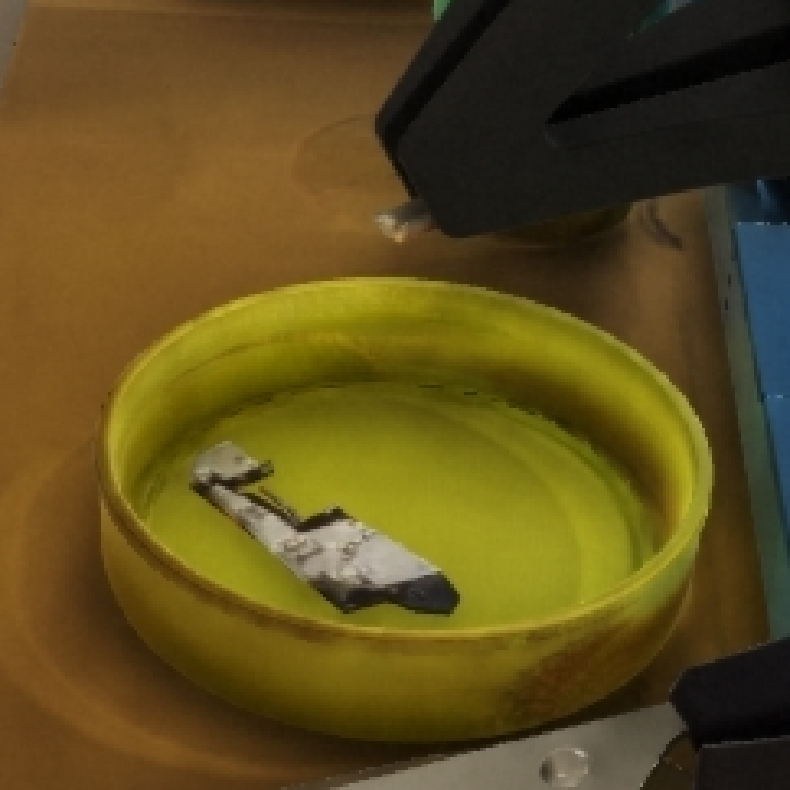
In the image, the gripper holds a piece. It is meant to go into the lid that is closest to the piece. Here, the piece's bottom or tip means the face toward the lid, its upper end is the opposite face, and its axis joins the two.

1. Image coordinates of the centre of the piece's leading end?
(412, 229)
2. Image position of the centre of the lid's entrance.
(403, 439)
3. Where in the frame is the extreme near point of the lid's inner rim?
(391, 628)
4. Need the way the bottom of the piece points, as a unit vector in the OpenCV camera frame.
[-0.05, 0.87, 0.49]
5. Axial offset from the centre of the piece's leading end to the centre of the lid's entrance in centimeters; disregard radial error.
3.01 cm
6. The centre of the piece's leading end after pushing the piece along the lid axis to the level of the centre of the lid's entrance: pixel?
(398, 446)
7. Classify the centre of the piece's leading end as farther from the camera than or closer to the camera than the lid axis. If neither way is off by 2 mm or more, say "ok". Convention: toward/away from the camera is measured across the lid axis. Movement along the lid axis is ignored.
ok
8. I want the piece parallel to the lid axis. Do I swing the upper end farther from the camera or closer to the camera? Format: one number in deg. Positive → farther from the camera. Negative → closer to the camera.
-1
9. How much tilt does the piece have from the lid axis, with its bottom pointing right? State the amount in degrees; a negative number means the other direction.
0
